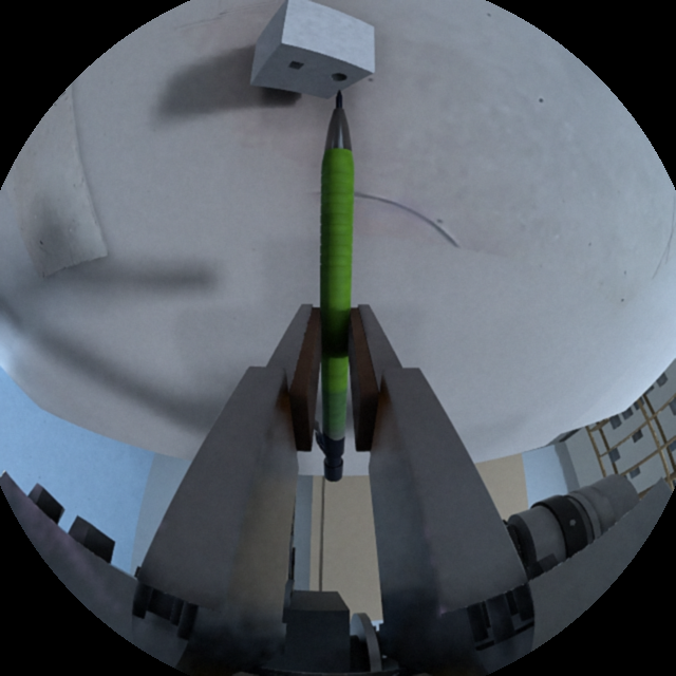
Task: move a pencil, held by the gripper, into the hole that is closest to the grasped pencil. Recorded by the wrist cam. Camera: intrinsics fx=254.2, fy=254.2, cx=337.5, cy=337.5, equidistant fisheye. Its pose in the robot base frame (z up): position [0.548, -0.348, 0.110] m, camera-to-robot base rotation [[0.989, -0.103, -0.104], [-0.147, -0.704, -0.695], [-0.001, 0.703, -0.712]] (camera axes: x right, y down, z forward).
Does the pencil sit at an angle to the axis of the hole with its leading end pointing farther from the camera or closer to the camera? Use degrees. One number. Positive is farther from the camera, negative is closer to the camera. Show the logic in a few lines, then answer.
If it were straight, the pencil would be seen about 60° from end-on
It's seen about 58° from end-on
Its back end leans 60 - 58 = 2° closer to the camera, so its leading end points farther from the camera
Final answer: 2
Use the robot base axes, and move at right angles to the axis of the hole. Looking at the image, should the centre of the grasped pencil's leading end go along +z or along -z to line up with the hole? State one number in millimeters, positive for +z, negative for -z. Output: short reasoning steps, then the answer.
Move right ≈ -0.4 mm, along [0.98, -0.18, -0.01]
Move farther from the camera ≈ -4.0 mm, along [-0.06, -0.32, -0.94]
z: -0.4 × -0.01 + -4.0 × -0.94 = 3.8 mm
Final answer: 3.8
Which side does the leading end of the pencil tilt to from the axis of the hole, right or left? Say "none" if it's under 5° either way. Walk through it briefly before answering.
Leading end at (339, 89)
50 mm back along its center line: (335, 239)
If it were straight, that would be at (334, 238)
The difference has a component of 1.1 px right
At about 3.37 px/mm, that's 1.1 / 3.37 = 0.3 mm
Its back end leans asin(0.3 / 50) = 0° that way
Final answer: none
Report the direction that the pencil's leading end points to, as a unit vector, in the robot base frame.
[0.16, 0.92, -0.35]
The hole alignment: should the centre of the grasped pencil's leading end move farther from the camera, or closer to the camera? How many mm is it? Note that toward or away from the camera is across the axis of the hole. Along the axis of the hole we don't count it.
closer, 4.0 mm
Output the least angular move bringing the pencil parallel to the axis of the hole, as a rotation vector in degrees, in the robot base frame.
[1, 0, 0]
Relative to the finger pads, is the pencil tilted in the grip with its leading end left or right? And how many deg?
0°
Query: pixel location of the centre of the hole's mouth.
(338, 77)
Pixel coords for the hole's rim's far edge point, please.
(338, 81)
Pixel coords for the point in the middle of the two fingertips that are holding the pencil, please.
(335, 327)
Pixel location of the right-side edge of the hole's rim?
(347, 77)
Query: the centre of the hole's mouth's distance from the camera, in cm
8.8 cm
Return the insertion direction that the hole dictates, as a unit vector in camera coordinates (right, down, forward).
[0.03, -0.90, -0.43]
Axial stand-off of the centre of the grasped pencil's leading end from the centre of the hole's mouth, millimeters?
2.8 mm
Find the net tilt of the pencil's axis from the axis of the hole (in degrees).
1°
